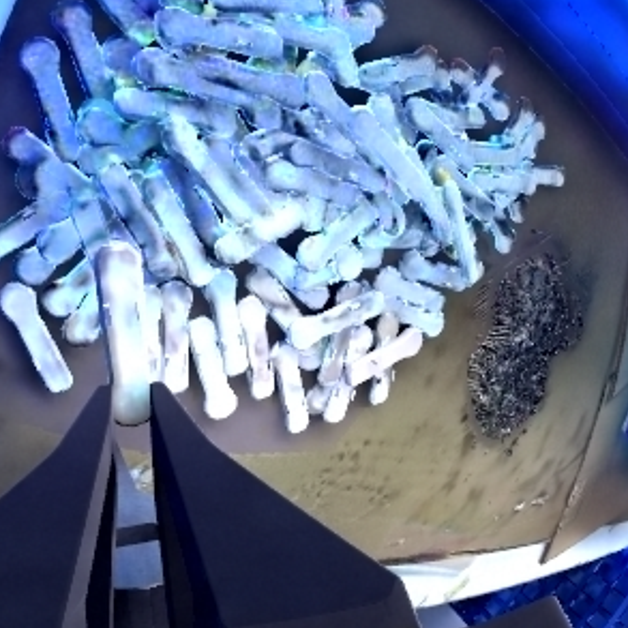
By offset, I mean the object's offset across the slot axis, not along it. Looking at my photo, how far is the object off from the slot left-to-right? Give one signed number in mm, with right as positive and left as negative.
+4.1 mm
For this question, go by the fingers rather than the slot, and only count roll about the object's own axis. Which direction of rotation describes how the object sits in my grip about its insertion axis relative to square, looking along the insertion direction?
Counterclockwise
